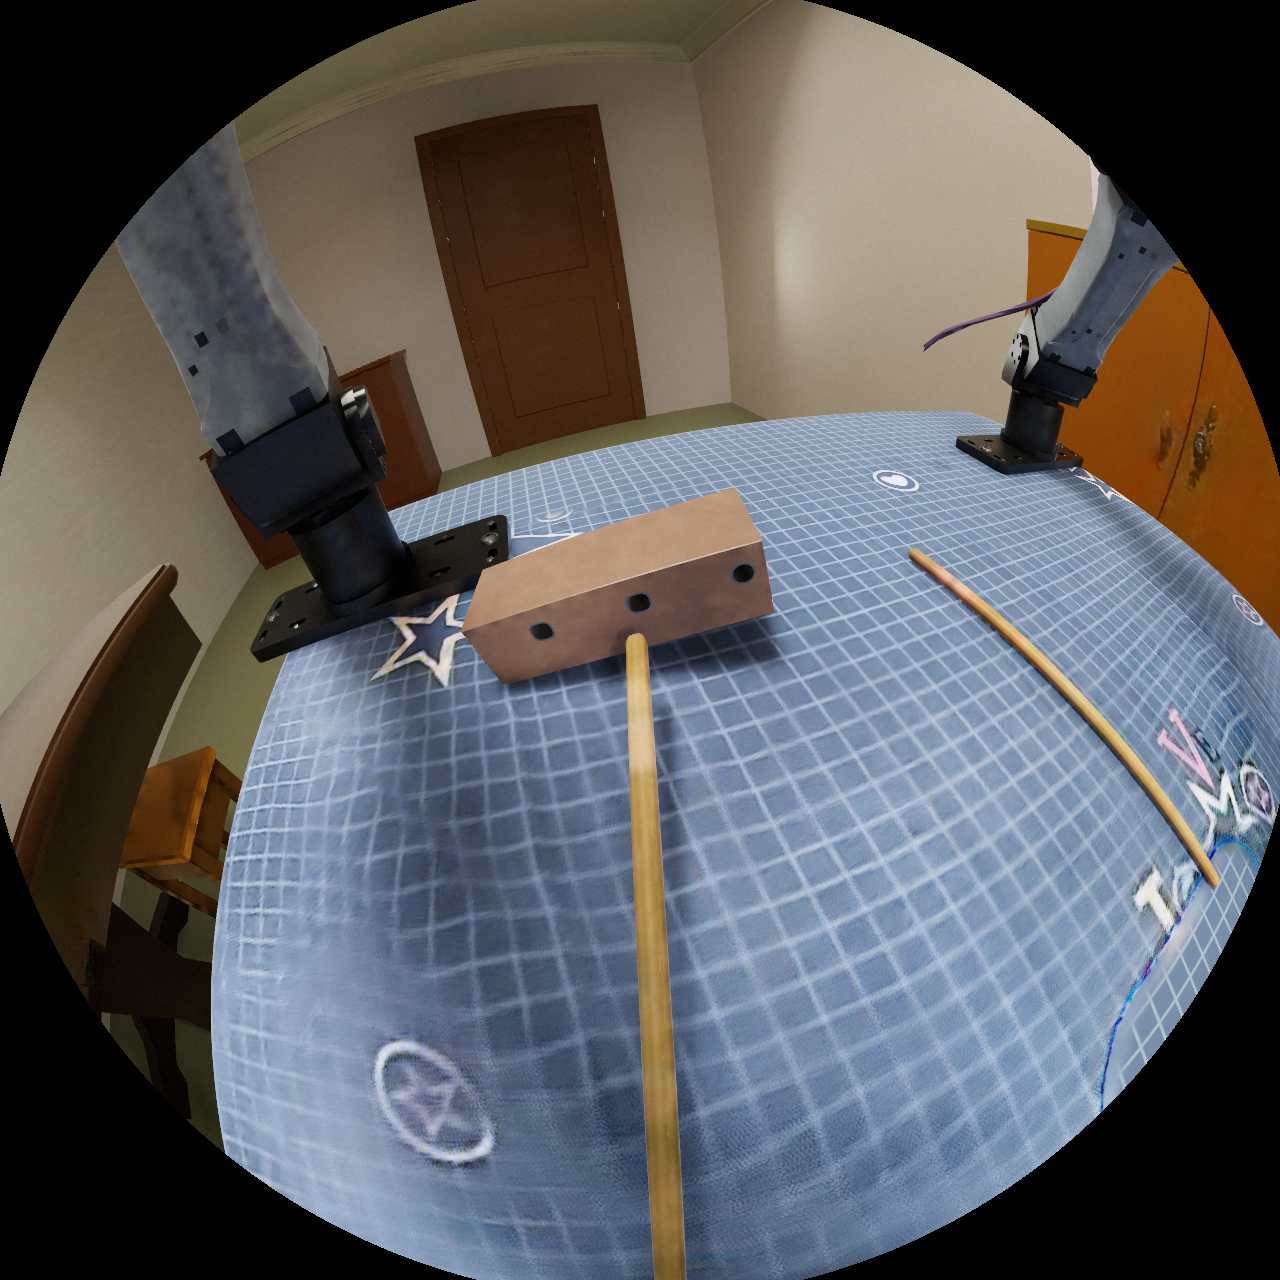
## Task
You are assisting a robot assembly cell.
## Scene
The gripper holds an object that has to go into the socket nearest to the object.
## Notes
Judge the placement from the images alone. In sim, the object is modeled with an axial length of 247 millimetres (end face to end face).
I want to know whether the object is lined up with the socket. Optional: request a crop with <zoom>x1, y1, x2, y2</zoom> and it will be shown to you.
<zoom>560, 580, 700, 720</zoom>
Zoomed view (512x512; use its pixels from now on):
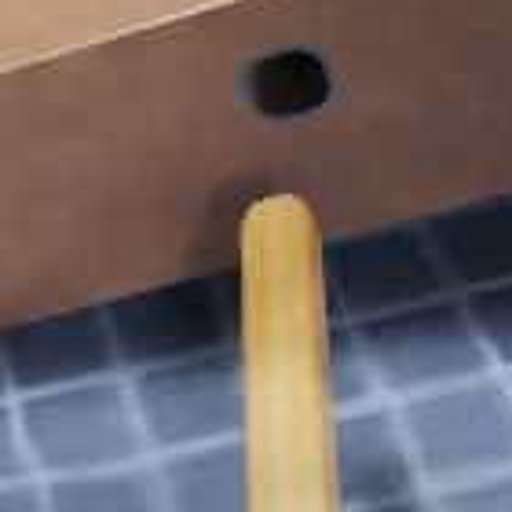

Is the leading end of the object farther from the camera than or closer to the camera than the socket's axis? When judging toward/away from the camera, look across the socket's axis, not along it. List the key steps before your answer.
Leading end at (279, 212), socket at (288, 84)
Gap along the axis ≈ 15.7 mm
Pushed straight in, it lands at (273, 107)
Its miss has a component of 21.6 px farther from the camera
Scale that way ≈ 7.59 px/mm
Offset = 21.6 / 7.59 = 2.8 mm
So: farther

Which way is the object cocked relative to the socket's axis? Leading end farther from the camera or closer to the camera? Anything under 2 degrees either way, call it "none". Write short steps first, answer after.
If it were straight, the object would be seen about 43° from end-on
It's seen about 42° from end-on
Its tail end leans 43 - 42 = 1° closer to the camera, so its leading end points farther from the camera
So: none

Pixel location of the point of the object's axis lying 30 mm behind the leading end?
(291, 457)

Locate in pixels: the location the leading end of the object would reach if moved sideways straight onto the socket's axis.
(296, 189)

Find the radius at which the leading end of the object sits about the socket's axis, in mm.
3.3 mm
